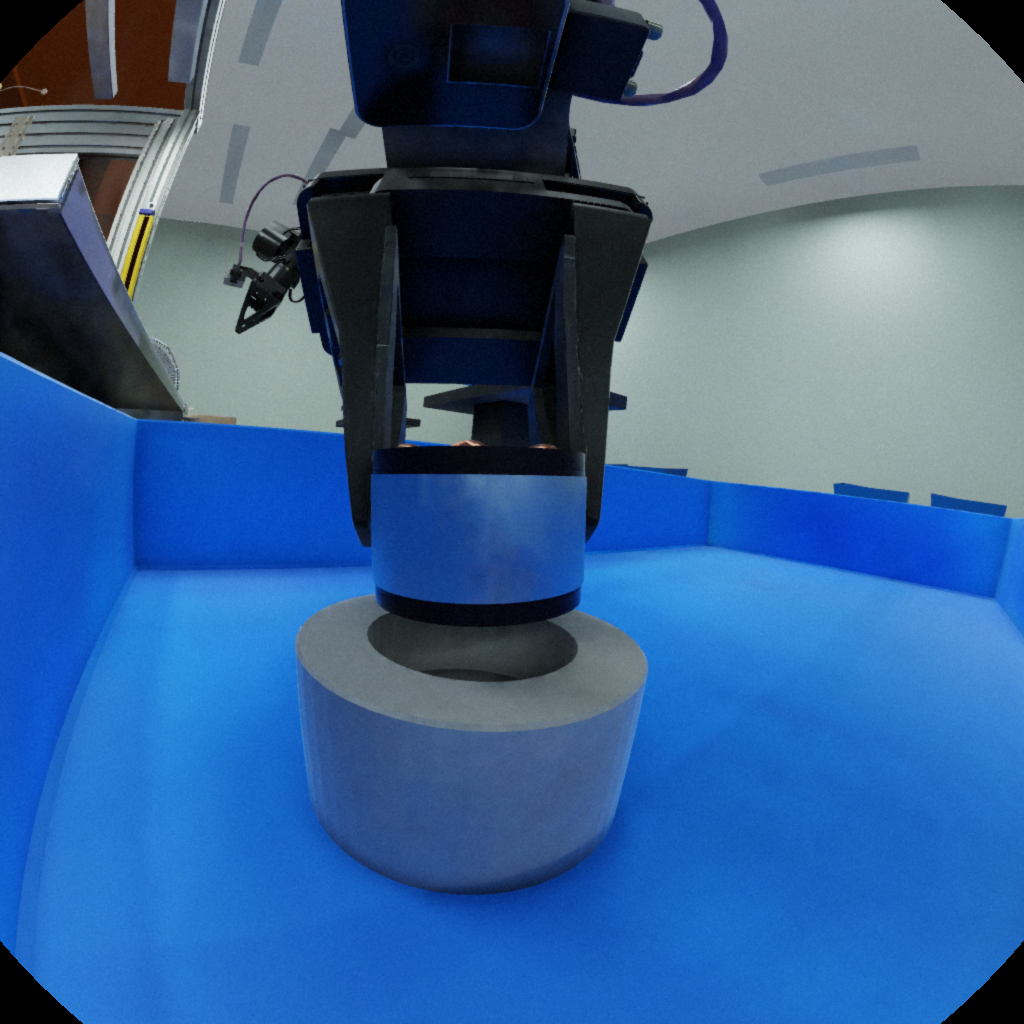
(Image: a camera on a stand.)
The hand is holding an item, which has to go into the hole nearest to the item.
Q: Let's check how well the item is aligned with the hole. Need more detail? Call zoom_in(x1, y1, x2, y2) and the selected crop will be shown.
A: zoom_in(260, 350, 660, 750)
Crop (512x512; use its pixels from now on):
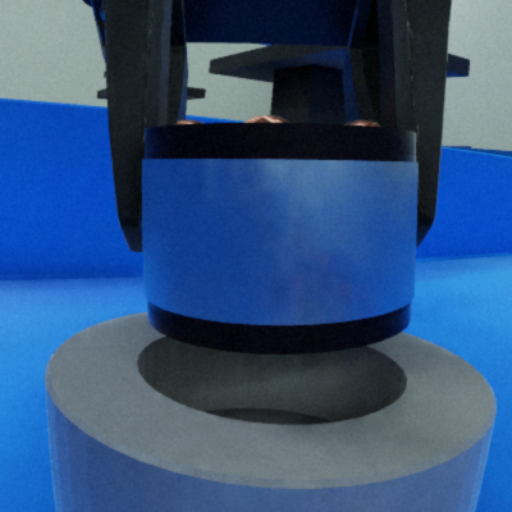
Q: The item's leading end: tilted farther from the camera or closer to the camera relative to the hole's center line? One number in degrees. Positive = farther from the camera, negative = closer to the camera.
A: -0.8
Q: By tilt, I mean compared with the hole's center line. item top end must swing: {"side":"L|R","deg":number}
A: {"side":"R","deg":4.3}
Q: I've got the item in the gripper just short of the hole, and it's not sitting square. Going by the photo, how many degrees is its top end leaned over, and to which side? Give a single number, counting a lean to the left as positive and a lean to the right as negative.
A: 4.3°
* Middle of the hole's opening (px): (272, 365)
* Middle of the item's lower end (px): (279, 313)
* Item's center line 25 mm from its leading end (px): (280, 124)
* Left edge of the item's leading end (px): (151, 310)
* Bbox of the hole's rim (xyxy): [137, 325, 406, 424]
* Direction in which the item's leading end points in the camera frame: [-0.01, 1.00, 0.07]
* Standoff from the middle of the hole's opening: 7.4 mm
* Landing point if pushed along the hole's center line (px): (275, 364)
